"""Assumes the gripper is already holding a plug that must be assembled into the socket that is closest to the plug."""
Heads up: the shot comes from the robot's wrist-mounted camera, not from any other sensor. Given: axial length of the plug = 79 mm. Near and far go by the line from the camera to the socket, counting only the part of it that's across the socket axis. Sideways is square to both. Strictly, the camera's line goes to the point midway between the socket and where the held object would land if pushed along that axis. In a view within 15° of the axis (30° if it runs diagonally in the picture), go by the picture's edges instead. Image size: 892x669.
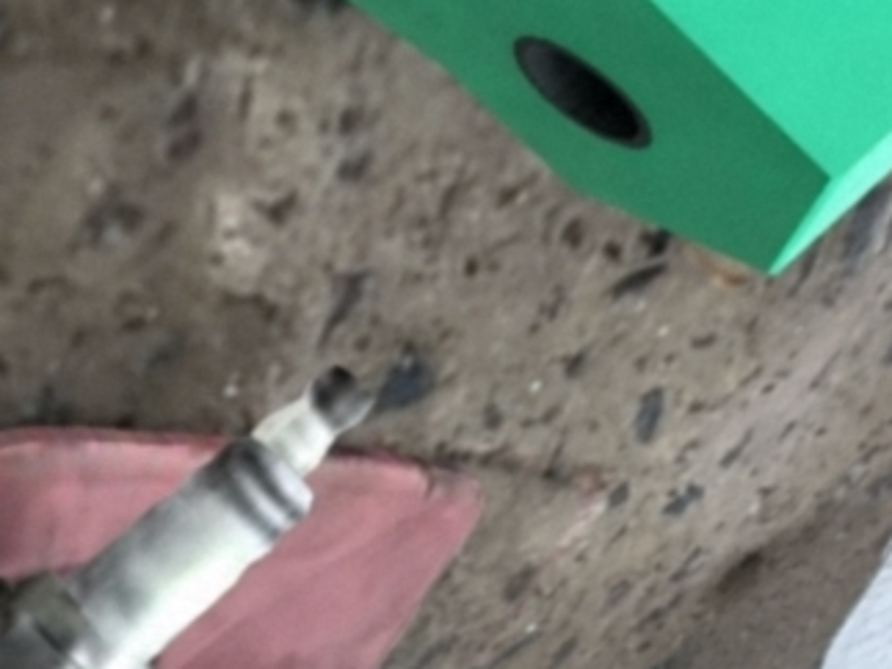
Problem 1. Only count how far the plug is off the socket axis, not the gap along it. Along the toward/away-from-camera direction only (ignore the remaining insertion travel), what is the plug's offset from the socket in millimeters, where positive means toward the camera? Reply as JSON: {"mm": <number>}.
{"mm": 6}
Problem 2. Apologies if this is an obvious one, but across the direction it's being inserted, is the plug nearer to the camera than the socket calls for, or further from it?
nearer
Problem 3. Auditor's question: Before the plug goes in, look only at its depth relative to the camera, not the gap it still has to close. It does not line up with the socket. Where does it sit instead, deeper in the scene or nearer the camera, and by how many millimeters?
Nearer the camera, 6 mm
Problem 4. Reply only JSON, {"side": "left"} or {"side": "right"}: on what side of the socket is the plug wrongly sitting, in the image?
{"side": "right"}
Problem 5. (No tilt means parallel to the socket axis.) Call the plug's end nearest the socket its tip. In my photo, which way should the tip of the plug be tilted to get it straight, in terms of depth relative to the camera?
Toward the camera
